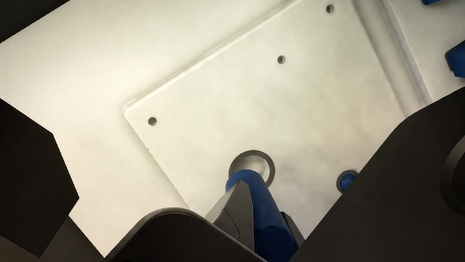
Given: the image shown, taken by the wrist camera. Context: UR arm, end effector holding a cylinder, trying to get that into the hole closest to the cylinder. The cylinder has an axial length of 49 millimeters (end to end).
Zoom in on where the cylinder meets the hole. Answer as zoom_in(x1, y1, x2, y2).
zoom_in(200, 122, 340, 262)
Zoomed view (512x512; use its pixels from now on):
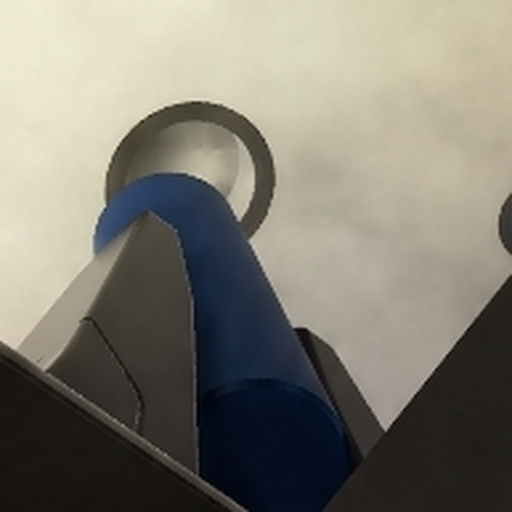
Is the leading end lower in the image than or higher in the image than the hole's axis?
higher
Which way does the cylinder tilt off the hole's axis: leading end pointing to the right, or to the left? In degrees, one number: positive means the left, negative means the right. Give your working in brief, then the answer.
Leading end at (165, 240)
30 mm back along its center line: (212, 364)
If it were straight, that would be at (237, 361)
The difference has a component of 24.5 px to the left
At about 10.49 px/mm, that's 24.5 / 10.49 = 2.3 mm
Its tail end leans asin(2.3 / 30) = 4° that way, so its leading end points to the right
Answer: -4
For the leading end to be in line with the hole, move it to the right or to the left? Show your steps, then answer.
Leading end at (165, 240), hole at (190, 186)
Gap along the axis ≈ 21.1 mm
Pushed straight in, it lands at (128, 177)
Its miss has a component of 62.1 px to the left
Scale that way ≈ 7.78 px/mm
Offset = 62.1 / 7.78 = 8.0 mm
Answer: right
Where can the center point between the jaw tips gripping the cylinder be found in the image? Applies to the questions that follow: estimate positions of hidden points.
(187, 303)
